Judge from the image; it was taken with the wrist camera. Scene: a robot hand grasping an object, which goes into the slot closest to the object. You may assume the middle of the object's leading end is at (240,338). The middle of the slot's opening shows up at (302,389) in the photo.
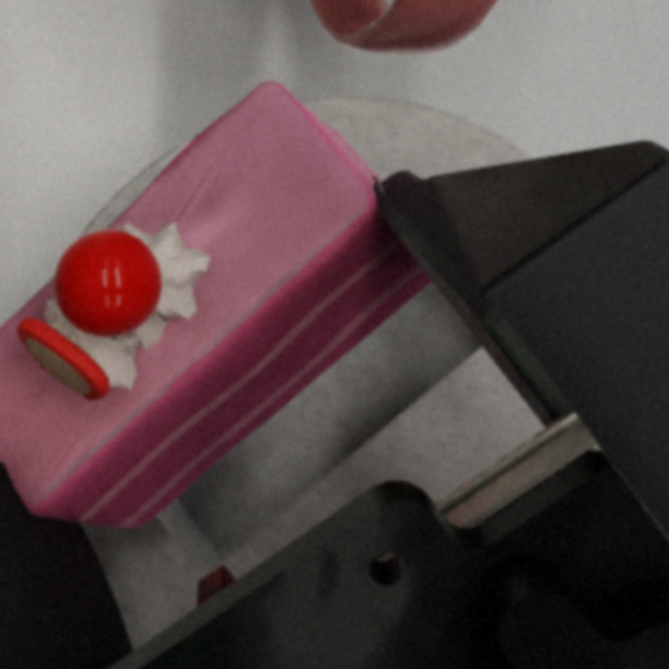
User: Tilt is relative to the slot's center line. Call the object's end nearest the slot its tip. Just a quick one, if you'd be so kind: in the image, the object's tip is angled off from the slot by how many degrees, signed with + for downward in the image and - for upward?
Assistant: -9°
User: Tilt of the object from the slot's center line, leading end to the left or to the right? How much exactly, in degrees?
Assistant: Right, 4 degrees
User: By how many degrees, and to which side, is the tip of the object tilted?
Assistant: 4° to the right
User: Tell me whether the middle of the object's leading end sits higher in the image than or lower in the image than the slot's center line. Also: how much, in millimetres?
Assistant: Higher, 1.9 mm
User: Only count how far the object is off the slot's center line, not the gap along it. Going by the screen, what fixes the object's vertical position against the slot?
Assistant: Bring it lower
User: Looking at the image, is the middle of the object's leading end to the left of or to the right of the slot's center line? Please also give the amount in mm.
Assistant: Left, 2.6 mm
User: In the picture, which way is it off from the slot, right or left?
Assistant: left
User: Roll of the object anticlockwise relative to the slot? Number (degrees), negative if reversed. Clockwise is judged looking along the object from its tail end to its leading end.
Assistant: -2
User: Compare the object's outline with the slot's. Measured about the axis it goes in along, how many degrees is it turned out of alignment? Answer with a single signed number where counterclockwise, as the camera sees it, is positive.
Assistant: -2 degrees
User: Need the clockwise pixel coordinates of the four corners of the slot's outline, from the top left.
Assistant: (113,453), (396,207), (508,323), (203,589)
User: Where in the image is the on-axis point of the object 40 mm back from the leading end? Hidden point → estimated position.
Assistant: (120,298)
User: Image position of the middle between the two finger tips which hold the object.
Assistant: (252,382)
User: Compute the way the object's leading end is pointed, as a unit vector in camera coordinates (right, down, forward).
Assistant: [0.38, 0.25, 0.89]
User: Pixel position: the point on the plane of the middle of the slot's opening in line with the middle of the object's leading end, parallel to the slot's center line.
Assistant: (288,380)
